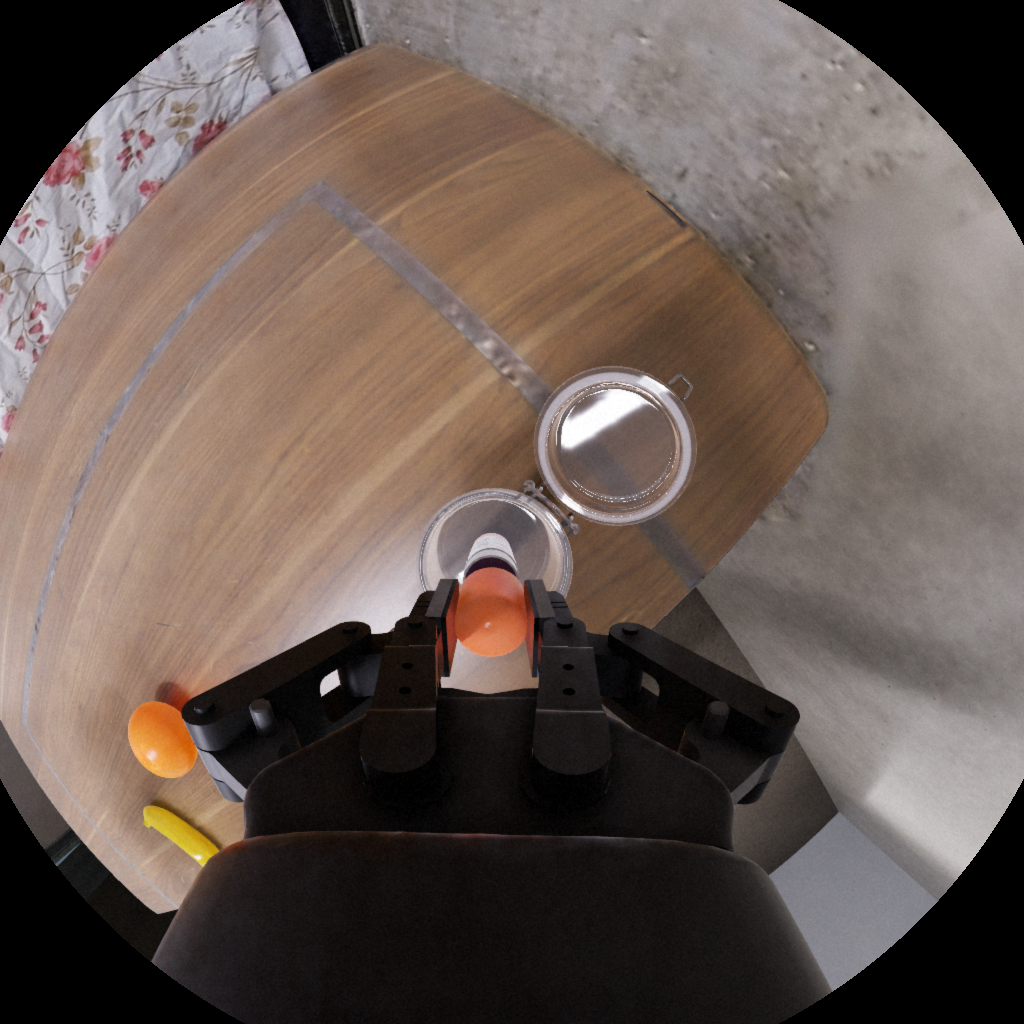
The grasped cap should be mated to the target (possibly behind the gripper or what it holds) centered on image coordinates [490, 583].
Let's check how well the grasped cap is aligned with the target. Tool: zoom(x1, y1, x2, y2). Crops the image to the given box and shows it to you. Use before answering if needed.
zoom(430, 520, 560, 650)
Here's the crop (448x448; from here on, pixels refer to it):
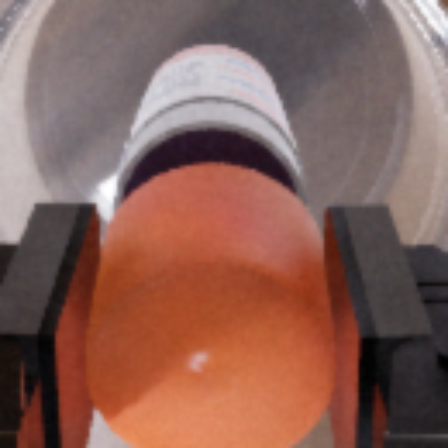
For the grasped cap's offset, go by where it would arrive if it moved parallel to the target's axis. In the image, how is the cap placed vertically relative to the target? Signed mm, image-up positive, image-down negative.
-3.9 mm
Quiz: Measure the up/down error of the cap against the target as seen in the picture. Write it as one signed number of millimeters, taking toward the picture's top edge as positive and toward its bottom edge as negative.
-3.9 mm
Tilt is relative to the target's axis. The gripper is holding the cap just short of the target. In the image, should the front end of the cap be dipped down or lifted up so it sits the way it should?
down
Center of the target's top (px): [209, 218]
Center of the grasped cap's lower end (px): [212, 266]
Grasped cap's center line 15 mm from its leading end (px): [211, 327]
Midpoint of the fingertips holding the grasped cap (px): [211, 307]
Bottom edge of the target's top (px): [210, 313]
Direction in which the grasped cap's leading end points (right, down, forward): [-0.04, -0.26, 0.97]
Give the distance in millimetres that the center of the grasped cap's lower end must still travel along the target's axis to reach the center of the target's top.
Can't tell exactly when looking along the axis: probably 1 to 20 mm. A look from the side would settle it.
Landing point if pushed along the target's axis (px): [212, 248]
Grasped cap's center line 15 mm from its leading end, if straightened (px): [212, 300]
